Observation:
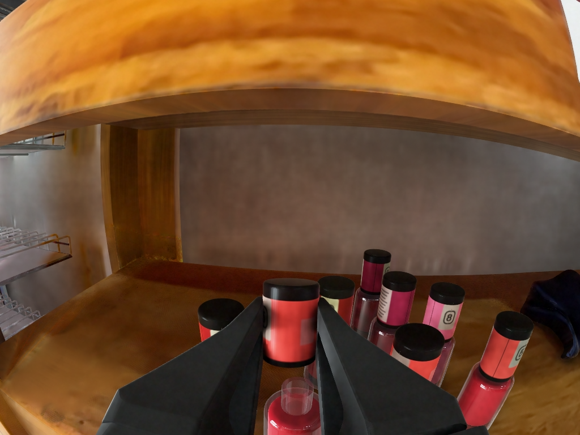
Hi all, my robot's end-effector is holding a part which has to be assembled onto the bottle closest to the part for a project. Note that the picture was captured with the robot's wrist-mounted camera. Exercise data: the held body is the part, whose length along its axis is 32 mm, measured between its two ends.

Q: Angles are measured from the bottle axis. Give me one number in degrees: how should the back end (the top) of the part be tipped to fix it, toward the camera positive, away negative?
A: +15°

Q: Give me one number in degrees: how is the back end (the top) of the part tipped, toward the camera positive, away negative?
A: -15°

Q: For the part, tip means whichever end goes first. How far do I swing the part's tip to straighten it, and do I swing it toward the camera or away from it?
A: 15°, away from the camera

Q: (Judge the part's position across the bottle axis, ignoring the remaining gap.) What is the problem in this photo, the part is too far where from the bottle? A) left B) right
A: A

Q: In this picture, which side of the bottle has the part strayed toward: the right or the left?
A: It has strayed toward the left.

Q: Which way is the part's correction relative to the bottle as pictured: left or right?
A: Right

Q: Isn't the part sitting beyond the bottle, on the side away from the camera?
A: Yes

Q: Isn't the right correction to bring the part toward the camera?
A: Yes
